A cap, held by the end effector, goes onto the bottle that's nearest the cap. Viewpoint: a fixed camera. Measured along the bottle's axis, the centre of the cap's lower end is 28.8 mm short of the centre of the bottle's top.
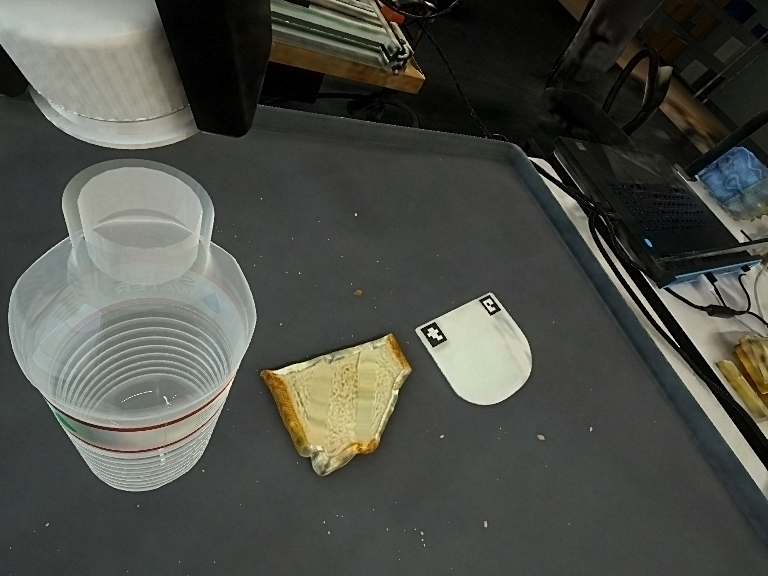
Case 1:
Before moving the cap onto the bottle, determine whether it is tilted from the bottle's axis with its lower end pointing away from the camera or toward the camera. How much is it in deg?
away, 8°
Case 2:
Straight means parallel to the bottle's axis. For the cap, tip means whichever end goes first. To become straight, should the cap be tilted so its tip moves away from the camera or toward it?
It should be tilted so its tip moves toward the camera.
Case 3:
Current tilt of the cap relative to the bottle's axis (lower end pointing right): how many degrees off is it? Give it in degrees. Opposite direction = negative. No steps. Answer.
17
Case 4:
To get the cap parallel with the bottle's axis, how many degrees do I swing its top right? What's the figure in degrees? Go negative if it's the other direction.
17
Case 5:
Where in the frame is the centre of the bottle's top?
(144, 205)
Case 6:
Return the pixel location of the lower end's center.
(138, 79)
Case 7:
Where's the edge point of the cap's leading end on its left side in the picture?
(33, 80)
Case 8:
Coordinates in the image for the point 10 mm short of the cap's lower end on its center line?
(109, 14)
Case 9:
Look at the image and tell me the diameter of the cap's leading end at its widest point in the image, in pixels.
199 px
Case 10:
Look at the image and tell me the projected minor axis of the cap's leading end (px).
134 px
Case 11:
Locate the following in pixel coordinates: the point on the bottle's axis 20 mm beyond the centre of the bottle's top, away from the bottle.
(141, 126)
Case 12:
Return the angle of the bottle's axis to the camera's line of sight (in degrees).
41°
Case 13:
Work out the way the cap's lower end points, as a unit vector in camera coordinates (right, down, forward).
[-0.19, 0.36, 0.91]
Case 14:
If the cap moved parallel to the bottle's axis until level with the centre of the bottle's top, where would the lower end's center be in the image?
(143, 206)
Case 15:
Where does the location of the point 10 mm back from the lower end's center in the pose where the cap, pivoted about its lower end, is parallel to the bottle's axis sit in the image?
(135, 11)
